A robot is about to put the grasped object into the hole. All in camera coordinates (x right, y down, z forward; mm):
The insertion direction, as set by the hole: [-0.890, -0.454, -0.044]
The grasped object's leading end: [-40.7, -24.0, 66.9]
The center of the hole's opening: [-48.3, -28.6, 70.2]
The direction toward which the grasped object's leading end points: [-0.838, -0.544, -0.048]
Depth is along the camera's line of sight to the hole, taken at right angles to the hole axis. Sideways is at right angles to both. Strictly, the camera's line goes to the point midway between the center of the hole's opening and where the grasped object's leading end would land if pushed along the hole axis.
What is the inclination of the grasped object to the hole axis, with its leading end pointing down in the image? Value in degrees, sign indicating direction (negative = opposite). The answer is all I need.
-5.9
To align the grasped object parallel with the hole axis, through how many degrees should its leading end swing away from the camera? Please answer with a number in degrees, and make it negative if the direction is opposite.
0.0
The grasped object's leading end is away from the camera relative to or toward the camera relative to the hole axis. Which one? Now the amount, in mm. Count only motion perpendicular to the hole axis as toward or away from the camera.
toward, 4 mm
